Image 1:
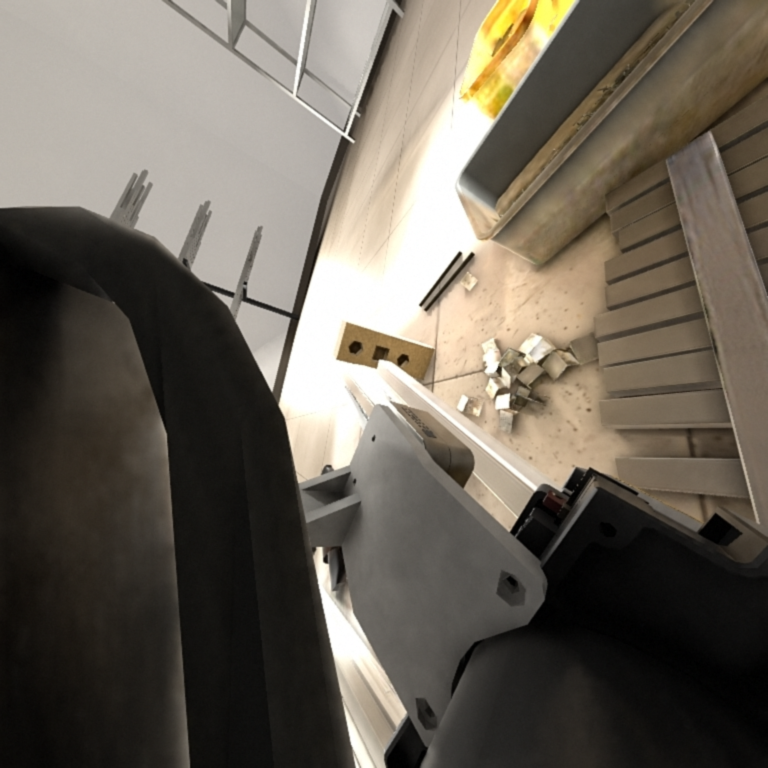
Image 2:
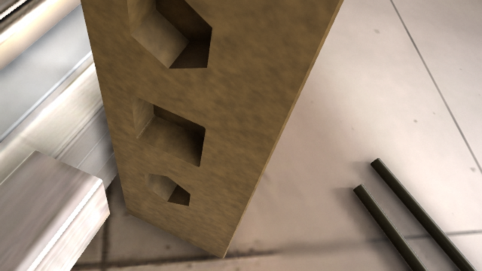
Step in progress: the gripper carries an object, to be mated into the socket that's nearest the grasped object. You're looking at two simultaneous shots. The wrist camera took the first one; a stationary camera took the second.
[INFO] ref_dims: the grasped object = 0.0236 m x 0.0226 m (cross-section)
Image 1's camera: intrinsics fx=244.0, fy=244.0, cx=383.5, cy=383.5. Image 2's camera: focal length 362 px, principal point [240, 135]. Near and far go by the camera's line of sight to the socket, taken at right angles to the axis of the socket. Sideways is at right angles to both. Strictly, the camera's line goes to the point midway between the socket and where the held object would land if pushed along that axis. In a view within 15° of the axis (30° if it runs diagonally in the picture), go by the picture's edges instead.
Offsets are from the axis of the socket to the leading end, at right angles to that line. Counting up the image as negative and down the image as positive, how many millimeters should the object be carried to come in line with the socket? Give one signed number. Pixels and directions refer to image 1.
-13.9 mm
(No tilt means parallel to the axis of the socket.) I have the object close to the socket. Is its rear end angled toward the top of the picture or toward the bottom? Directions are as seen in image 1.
Top
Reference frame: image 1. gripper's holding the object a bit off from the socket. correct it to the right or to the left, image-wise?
to the right
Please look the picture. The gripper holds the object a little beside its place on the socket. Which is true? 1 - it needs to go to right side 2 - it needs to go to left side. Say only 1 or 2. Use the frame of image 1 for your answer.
1
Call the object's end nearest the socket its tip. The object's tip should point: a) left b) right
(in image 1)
a
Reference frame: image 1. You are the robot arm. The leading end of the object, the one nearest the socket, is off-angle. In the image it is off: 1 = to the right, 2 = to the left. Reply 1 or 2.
1
